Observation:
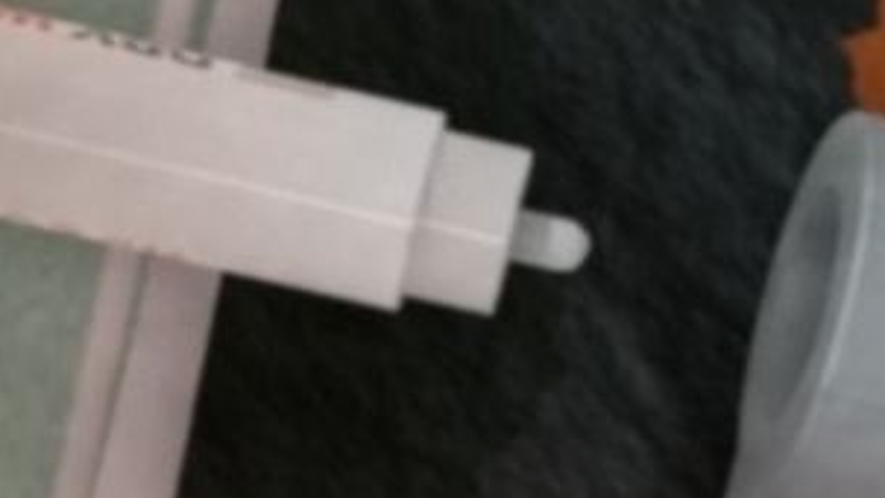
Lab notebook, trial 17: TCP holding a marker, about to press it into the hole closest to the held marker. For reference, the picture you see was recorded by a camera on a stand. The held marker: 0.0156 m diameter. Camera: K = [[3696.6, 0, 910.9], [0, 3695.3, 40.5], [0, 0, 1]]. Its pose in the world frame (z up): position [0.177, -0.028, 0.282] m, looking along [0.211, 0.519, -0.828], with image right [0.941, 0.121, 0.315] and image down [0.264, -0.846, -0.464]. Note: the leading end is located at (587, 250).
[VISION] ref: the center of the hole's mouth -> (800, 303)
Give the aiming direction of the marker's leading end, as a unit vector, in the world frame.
[0.99, -0.05, 0.14]
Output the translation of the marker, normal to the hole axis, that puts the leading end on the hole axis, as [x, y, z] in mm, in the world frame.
[0.0, 0.3, -0.1]
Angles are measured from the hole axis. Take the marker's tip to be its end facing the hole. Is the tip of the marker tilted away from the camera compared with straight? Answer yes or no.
no
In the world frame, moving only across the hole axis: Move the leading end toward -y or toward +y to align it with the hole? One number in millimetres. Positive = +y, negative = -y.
+0.3
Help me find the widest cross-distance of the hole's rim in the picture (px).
246
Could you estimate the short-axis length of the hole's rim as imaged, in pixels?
49
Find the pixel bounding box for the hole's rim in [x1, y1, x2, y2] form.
[761, 184, 841, 422]
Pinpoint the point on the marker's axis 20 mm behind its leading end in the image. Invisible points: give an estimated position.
(335, 190)
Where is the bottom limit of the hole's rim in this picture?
(769, 422)
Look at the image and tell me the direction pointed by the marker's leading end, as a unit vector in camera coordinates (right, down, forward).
[0.97, 0.23, 0.06]
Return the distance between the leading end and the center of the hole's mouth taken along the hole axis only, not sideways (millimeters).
17.5
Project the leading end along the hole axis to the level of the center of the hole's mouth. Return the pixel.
(800, 306)
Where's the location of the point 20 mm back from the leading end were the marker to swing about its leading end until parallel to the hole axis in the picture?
(337, 184)
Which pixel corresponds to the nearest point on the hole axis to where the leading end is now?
(588, 247)
